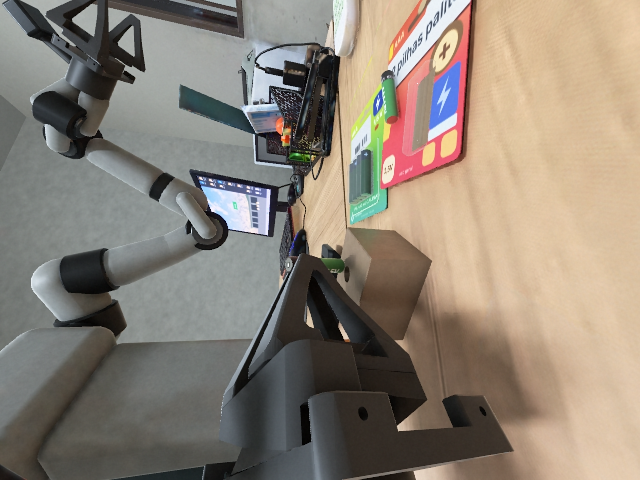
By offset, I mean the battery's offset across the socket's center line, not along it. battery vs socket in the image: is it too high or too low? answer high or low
high
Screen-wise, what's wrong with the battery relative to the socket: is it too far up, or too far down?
It's too far up on the screen.
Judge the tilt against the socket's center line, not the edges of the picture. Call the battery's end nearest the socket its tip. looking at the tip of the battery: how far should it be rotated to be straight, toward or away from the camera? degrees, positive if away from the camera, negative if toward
-26°
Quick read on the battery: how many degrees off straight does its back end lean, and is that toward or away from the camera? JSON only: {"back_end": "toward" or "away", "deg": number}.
{"back_end": "toward", "deg": 26}
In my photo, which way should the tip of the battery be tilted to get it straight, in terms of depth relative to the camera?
Toward the camera
